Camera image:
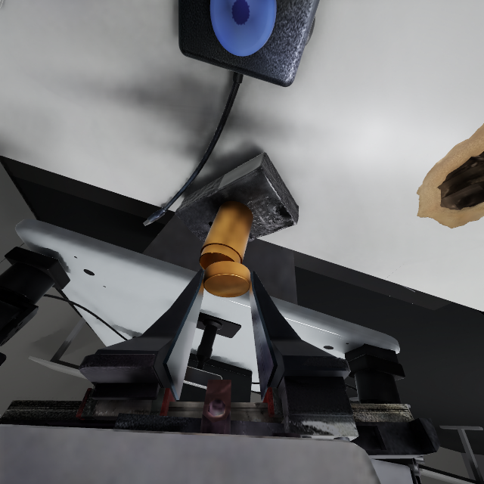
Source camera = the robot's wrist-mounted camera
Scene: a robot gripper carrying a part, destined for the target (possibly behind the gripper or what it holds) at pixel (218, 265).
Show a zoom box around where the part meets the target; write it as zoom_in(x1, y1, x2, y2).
zoom_in(160, 220, 260, 320)
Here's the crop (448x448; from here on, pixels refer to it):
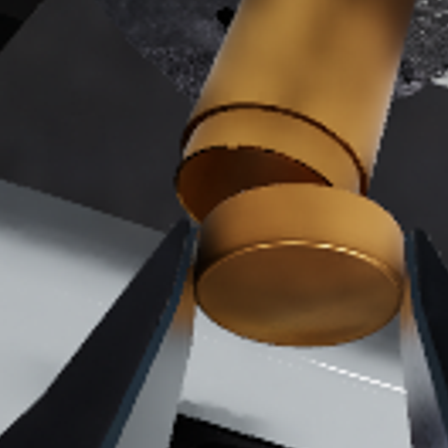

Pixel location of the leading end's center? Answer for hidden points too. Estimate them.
(302, 244)

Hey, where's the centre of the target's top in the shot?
(261, 204)

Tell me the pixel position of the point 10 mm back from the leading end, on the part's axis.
(298, 298)

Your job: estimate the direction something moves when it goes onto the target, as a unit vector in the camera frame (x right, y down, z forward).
[0.20, -0.72, 0.67]

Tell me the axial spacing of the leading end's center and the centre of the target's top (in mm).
5.8 mm

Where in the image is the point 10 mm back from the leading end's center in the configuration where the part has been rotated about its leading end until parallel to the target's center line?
(286, 296)

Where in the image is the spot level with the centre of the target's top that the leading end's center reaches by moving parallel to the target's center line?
(310, 216)

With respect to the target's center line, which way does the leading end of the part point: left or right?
left

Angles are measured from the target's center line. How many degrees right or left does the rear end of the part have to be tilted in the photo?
11° left.
